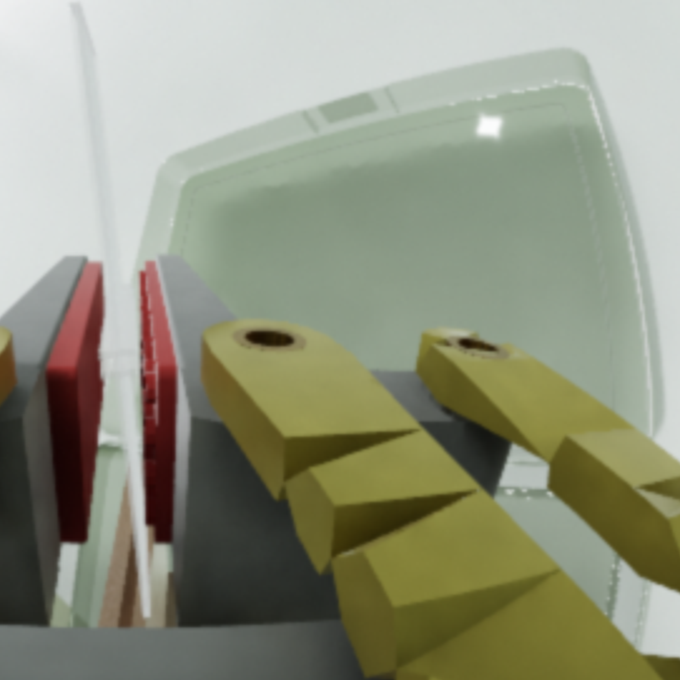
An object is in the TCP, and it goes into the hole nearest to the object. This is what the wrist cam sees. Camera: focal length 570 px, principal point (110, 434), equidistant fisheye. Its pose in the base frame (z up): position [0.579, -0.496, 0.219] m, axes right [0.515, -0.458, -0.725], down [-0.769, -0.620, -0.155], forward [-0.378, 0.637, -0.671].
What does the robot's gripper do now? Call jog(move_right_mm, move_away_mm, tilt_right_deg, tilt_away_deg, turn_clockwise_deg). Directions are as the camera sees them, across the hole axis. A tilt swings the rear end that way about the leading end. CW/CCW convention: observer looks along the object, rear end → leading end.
jog(-2.8, -1.7, 1, 1, 5)

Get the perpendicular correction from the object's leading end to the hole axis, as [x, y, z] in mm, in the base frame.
[-1.6, -0.3, 2.8]

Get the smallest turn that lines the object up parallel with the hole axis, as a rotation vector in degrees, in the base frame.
[-1, 1, 0]

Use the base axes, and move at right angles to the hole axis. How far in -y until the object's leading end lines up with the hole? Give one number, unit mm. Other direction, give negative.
0.3

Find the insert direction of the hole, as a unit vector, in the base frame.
[-0.80, -0.32, -0.51]

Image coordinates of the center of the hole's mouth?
(134, 558)

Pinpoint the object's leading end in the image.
(144, 548)

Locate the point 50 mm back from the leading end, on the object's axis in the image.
(123, 348)

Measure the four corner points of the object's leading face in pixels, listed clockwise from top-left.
(140, 493), (145, 493), (151, 620), (143, 620)

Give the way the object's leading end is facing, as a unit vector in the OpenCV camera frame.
[0.11, 0.88, 0.46]

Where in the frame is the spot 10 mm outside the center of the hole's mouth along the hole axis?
(130, 524)

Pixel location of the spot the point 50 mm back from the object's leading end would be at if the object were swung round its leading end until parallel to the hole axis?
(127, 346)

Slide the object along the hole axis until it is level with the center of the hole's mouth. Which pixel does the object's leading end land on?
(145, 553)

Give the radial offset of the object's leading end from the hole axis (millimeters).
3.3 mm
